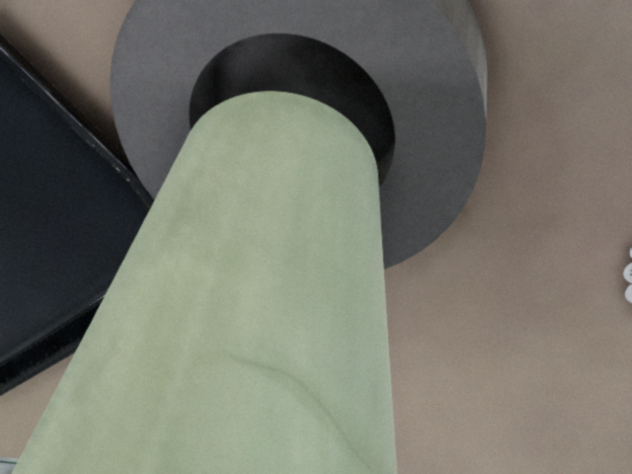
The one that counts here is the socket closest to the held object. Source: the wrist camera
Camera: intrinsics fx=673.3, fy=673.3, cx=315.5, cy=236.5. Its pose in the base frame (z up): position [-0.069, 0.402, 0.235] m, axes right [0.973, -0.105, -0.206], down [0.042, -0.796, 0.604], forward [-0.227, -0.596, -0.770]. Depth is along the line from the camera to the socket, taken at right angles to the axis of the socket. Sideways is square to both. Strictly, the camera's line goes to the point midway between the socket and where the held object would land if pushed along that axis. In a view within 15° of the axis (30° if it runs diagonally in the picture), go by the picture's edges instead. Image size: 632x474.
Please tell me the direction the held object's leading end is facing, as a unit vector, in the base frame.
[-0.10, 0.13, -0.99]
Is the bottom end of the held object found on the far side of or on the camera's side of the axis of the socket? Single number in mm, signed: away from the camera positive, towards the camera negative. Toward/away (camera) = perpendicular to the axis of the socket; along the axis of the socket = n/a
10
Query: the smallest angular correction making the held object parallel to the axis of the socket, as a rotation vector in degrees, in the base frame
[-7, -6, 0]
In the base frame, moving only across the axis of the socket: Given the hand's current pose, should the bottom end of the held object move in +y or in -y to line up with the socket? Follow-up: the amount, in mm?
+y, 10 mm
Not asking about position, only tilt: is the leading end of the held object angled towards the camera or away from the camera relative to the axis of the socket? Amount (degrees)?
Towards, 4°
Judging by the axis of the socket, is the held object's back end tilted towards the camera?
No
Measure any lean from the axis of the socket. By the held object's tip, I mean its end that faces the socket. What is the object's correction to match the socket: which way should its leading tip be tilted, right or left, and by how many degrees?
Right, 9 degrees
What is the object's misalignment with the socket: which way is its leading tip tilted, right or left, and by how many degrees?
Left, 9 degrees
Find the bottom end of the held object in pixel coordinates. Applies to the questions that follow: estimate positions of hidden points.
(281, 170)
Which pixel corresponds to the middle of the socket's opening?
(289, 136)
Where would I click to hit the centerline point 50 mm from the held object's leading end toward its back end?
(258, 279)
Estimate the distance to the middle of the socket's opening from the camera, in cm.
23.1 cm
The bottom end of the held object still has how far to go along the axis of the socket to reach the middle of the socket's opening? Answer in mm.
6 mm
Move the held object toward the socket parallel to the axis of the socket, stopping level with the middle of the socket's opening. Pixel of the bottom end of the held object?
(285, 160)
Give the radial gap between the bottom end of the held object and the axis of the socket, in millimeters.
10 mm
